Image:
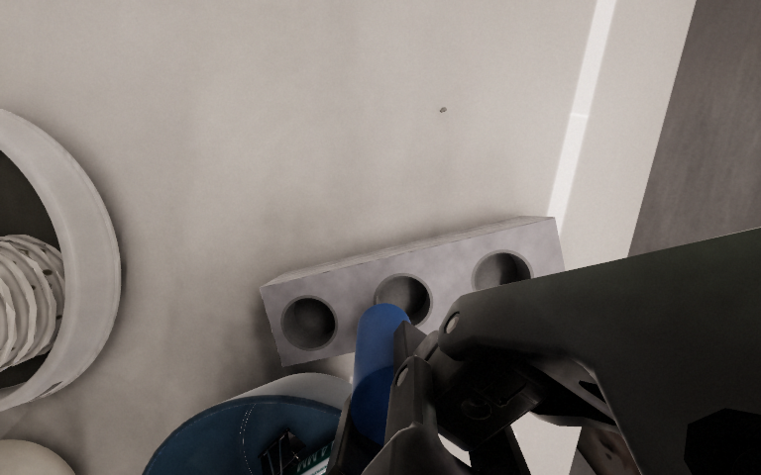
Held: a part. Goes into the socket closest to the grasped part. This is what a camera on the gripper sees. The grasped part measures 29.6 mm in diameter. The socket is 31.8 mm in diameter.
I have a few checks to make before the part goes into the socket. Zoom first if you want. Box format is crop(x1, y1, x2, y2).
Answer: crop(310, 230, 500, 420)
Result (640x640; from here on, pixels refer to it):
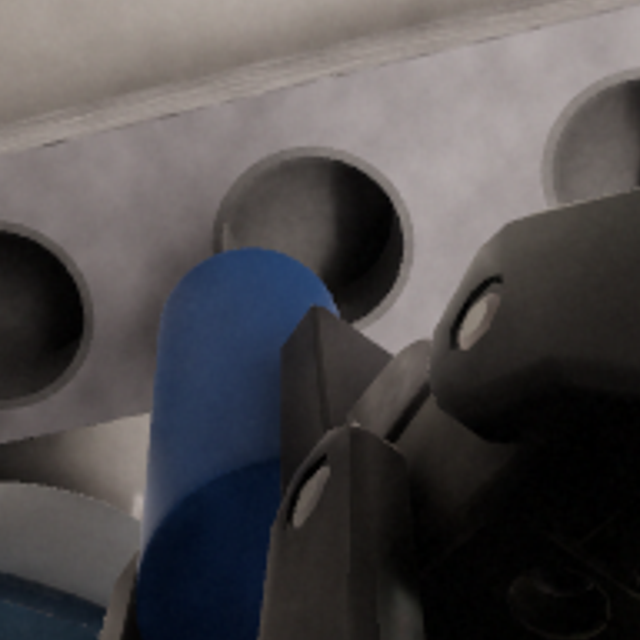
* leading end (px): (249, 334)
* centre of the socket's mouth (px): (312, 245)
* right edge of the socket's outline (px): (403, 247)
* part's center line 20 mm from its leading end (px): (257, 395)
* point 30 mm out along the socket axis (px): (318, 316)
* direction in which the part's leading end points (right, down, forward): [-0.05, -0.10, 0.99]
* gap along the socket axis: 12.9 mm
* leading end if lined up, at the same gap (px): (314, 272)
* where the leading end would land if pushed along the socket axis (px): (252, 302)
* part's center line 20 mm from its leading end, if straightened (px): (243, 395)
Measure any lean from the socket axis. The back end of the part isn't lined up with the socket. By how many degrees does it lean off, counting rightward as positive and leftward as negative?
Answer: +6°
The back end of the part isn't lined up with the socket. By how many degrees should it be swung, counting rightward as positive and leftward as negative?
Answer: -6°
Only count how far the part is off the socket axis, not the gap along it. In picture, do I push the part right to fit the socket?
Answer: Yes
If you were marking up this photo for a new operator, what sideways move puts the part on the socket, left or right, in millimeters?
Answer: Right, 10.5 mm
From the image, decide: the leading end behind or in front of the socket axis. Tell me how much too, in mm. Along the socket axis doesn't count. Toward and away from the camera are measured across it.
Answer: 10.8 mm behind
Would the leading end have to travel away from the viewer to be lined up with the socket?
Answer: no
